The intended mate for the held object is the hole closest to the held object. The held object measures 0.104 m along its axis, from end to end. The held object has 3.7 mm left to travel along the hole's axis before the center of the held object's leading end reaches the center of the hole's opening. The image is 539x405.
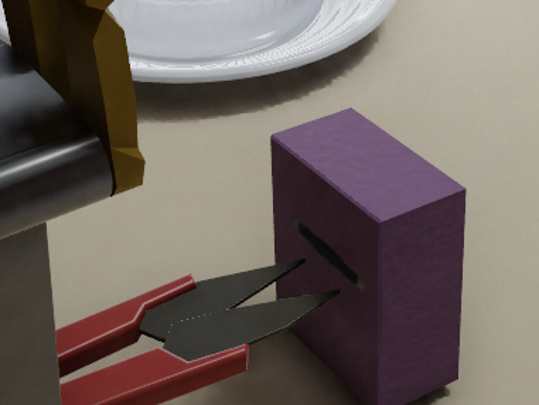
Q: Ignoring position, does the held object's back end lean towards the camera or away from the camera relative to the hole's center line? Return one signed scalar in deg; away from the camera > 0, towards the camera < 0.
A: 0.5

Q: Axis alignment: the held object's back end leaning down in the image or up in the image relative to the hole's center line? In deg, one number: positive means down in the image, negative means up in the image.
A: -0.5

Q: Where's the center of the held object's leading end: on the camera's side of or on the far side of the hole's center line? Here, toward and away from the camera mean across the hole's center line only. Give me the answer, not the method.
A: camera's side

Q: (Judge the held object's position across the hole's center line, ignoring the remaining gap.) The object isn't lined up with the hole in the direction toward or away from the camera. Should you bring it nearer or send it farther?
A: Farther

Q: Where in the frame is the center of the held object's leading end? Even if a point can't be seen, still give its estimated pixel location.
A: (323, 275)

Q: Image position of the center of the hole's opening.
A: (327, 252)

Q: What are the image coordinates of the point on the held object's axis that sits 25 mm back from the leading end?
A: (208, 320)

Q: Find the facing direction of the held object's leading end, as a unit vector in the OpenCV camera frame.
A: [0.83, -0.27, 0.48]

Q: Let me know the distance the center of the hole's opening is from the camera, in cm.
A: 27.1 cm

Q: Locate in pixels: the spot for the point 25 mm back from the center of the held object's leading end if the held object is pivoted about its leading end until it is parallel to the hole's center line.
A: (209, 321)

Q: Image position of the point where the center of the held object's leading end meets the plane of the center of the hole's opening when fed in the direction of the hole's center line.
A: (338, 268)
